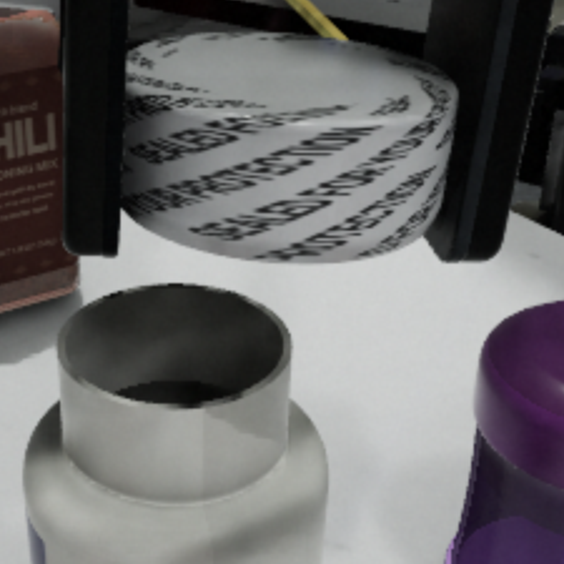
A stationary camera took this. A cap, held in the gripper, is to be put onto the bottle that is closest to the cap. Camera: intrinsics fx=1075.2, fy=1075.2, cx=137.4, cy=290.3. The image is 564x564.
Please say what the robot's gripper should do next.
Swing the cap's top 3° to the left and 3° nearer to the camera, pivoting on its bottom. Move the cap 13 mm to the left and 9 mm further from the camera. Then push it straight on.
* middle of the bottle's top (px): [173, 340]
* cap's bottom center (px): [271, 199]
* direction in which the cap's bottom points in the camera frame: [-0.04, 0.89, 0.44]
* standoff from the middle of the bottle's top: 26 mm
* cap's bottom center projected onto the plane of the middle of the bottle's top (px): [264, 376]
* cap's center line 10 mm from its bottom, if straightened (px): [275, 122]
